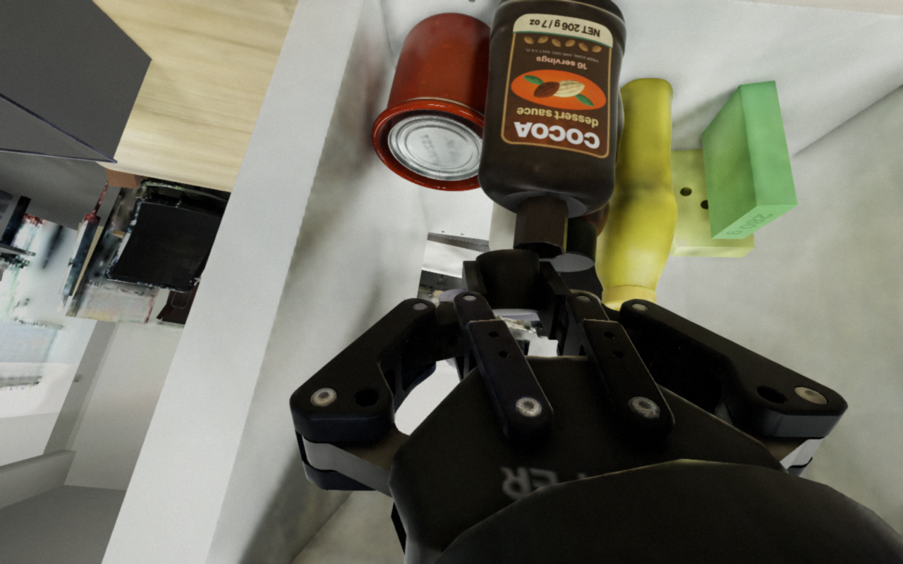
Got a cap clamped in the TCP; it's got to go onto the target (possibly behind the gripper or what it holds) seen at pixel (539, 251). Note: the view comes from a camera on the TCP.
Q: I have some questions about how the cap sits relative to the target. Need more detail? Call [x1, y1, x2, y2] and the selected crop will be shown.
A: [400, 190, 580, 370]
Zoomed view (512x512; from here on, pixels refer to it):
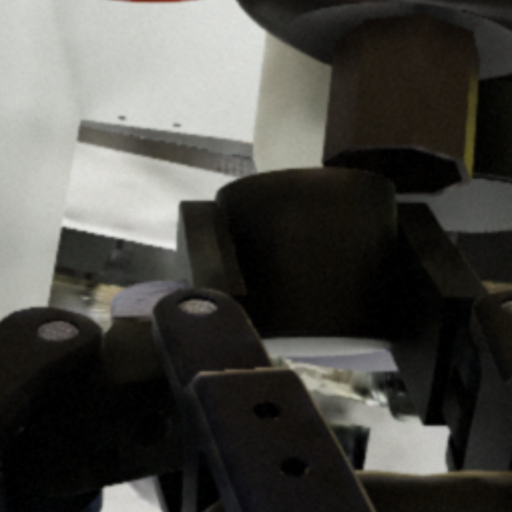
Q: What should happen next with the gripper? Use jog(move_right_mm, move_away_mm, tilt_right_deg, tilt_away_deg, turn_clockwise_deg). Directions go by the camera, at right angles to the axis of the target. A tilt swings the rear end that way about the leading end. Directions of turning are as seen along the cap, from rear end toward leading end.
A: jog(14.9, 2.5, -7, -5, 0)
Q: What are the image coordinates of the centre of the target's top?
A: (395, 172)
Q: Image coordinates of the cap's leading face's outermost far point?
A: (304, 214)
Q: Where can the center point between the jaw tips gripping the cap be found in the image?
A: (295, 253)
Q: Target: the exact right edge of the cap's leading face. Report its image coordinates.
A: (396, 188)
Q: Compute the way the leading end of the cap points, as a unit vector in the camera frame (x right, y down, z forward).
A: [0.01, -0.98, 0.20]
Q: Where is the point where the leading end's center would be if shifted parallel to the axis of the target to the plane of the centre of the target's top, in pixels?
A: (307, 160)
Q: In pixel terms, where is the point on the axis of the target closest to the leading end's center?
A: (392, 204)
